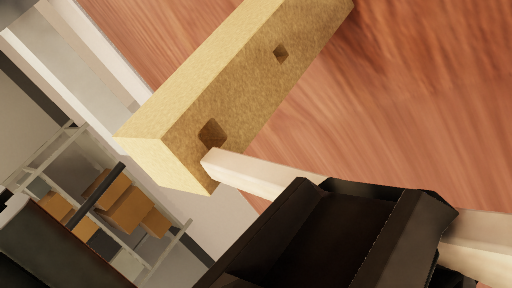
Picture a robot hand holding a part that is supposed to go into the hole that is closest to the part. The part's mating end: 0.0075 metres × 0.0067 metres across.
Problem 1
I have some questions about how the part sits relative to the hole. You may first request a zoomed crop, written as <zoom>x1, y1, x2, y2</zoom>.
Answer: <zoom>140, 100, 300, 260</zoom>
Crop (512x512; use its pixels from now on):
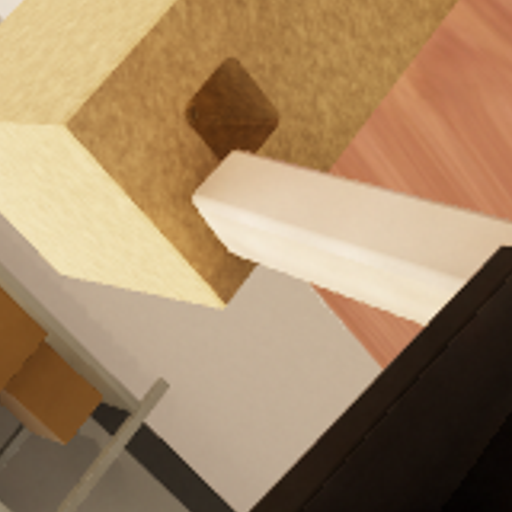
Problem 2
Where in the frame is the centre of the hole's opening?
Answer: (233, 115)
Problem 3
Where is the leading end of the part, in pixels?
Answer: (232, 200)
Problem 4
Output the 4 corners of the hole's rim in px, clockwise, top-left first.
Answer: (231, 51), (283, 118), (235, 179), (179, 112)
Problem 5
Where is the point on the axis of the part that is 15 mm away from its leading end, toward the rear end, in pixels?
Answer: (336, 236)
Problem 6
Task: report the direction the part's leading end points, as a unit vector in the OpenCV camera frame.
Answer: [-0.62, -0.15, 0.77]
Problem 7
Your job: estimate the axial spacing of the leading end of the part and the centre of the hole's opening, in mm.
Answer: 2.1 mm
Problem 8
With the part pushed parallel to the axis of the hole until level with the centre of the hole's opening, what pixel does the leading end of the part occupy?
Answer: (218, 198)
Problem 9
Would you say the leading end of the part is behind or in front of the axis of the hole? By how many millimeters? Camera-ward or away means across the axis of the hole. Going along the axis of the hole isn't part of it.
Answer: In front, 1.0 mm
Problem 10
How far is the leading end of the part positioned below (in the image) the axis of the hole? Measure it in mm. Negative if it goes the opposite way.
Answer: 7.4
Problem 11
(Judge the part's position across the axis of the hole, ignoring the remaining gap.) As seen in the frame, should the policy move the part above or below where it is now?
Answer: Above
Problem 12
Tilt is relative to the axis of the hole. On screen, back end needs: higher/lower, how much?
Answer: Higher, 7°
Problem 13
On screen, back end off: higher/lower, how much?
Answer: Lower, 7°
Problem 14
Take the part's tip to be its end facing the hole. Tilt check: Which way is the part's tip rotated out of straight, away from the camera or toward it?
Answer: The tip is rotated 2° away from the camera.
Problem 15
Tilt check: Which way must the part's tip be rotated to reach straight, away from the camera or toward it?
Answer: The tip must be rotated 2° toward the camera.
